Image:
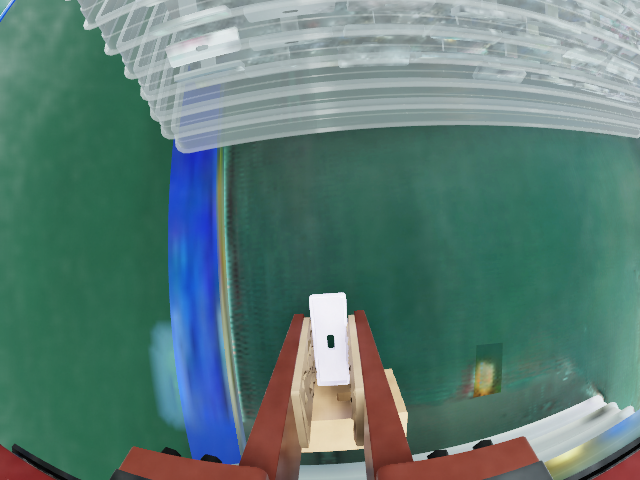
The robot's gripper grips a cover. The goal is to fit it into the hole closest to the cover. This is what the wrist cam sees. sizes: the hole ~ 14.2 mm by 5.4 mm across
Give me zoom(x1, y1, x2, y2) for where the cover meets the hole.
zoom(260, 290, 430, 460)
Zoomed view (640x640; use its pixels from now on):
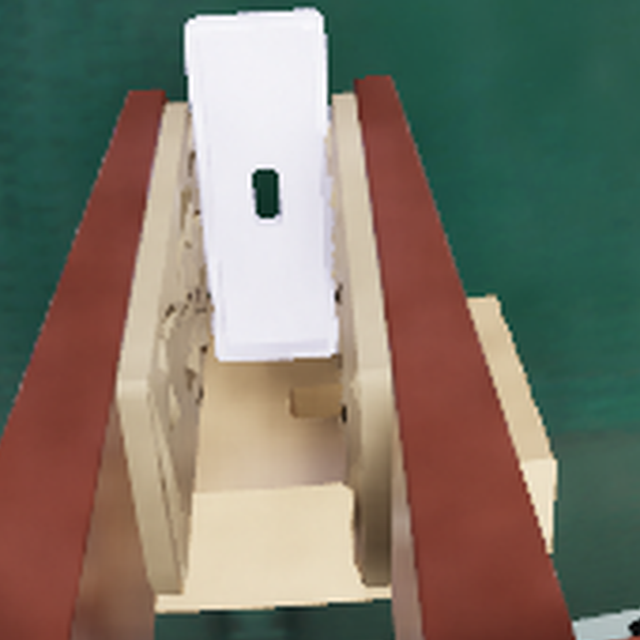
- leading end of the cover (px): (278, 351)
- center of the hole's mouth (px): (359, 397)
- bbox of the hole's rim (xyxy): [288, 375, 432, 419]
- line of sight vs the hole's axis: 53 deg
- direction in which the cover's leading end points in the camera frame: [0.08, 0.98, 0.19]
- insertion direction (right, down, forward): [0.09, 0.99, 0.14]
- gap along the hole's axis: 7.0 mm
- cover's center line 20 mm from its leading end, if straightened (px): (262, 174)
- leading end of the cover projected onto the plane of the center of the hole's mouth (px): (283, 405)
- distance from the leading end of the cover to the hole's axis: 7.7 mm
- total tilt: 3 deg
